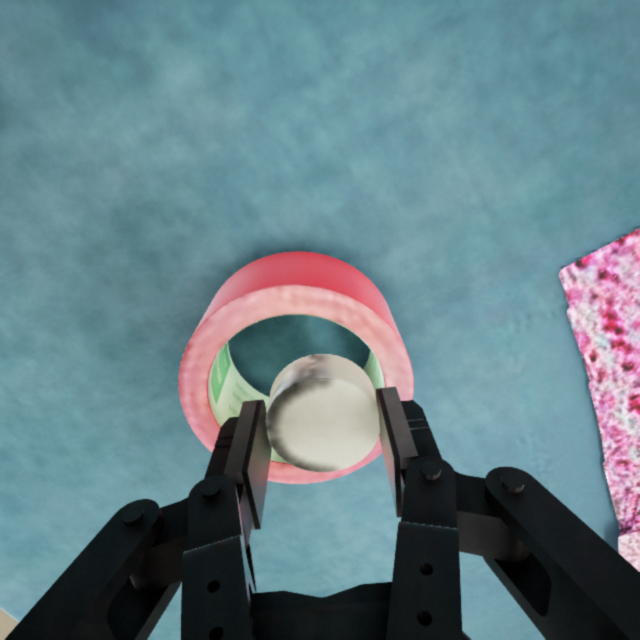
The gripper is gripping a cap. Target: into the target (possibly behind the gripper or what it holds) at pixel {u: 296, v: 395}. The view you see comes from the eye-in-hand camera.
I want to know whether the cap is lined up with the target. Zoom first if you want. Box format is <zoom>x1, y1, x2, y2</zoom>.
<zoom>120, 180, 510, 570</zoom>
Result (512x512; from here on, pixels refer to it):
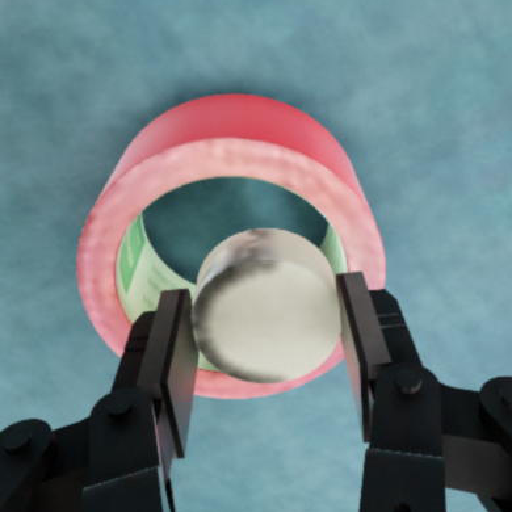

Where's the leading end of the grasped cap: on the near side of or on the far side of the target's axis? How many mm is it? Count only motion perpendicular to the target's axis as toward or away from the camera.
Near side, 8.3 mm

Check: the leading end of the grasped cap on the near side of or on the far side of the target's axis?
Near side

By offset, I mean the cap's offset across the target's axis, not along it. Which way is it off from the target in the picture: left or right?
Right

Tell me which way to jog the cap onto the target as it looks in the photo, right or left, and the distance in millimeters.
Left, 10.4 millimeters
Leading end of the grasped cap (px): (265, 288)
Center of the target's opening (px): (231, 283)
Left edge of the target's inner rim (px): (114, 281)
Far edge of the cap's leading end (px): (263, 343)
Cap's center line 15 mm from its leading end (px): (266, 319)
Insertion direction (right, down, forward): [-0.01, -0.41, 0.91]
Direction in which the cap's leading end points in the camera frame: [-0.01, -0.39, 0.92]
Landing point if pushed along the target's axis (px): (264, 261)
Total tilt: 1°
